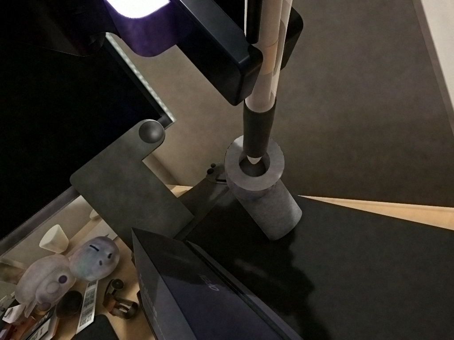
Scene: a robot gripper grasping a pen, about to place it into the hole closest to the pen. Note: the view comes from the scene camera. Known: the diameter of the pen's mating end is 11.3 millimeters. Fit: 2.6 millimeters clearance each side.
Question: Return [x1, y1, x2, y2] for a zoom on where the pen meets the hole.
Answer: [200, 120, 300, 220]
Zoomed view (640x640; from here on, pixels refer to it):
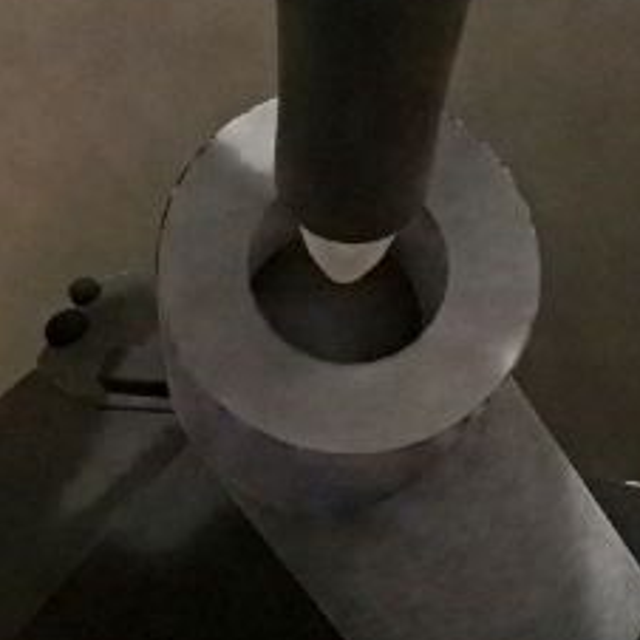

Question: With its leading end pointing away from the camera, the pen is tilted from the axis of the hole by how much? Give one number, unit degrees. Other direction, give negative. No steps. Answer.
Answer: -6

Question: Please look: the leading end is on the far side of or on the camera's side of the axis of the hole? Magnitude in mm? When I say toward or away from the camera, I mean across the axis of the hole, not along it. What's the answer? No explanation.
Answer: 0 mm
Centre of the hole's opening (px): [347, 265]
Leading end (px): [344, 262]
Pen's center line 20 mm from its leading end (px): [352, 158]
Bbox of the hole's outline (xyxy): [246, 169, 449, 364]
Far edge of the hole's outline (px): [375, 173]
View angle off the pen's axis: 21°
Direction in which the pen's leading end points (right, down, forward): [0.06, 0.33, 0.94]
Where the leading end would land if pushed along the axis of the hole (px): [342, 269]
